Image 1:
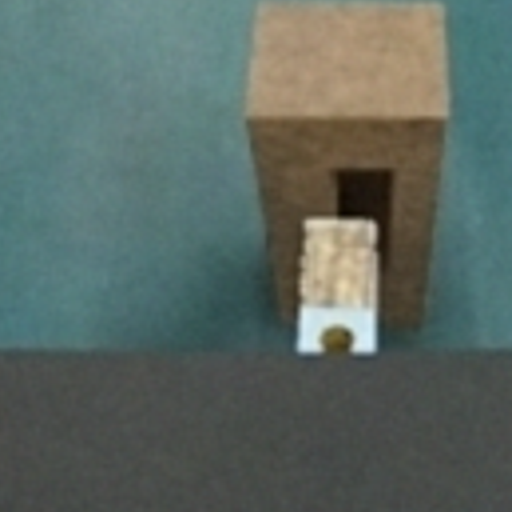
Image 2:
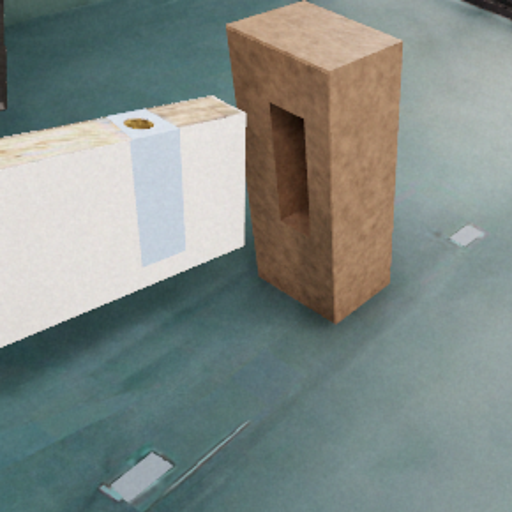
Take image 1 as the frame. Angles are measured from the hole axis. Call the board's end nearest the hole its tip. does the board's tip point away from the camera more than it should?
yes
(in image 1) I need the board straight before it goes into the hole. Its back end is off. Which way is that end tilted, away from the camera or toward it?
Toward the camera.
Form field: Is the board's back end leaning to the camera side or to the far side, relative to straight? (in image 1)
The back end leans 8.7° to the camera side.
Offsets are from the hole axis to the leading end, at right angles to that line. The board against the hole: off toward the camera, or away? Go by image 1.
toward the camera
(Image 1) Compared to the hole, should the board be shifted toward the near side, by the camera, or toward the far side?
Toward the far side, 8.4 mm.
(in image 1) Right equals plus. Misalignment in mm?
-5.3 mm
